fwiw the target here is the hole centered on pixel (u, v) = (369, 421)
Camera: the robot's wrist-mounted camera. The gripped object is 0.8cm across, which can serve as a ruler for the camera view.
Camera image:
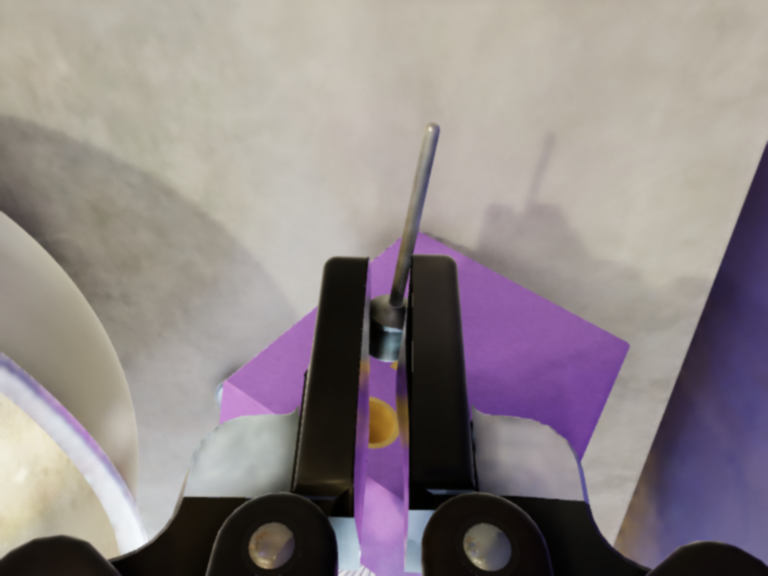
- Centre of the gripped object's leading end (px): (386, 347)
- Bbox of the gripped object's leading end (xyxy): [363, 332, 408, 363]
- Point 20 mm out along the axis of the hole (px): (392, 351)
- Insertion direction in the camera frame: [-0.22, 0.75, 0.62]
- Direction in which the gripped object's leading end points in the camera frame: [-0.15, 0.78, 0.60]
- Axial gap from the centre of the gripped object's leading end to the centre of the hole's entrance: 27.6 mm
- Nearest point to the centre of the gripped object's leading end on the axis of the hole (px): (402, 320)
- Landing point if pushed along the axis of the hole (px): (353, 449)
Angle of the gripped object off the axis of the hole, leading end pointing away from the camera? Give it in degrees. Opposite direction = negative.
-1.0
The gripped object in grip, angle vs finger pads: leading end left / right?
Left
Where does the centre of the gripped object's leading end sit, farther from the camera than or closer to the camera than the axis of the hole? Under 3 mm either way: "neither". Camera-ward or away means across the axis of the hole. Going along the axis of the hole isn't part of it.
Closer
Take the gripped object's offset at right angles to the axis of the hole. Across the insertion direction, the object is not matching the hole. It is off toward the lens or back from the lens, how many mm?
Toward the lens, 7.7 mm.
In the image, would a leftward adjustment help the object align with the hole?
No
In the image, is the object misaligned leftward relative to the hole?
Yes
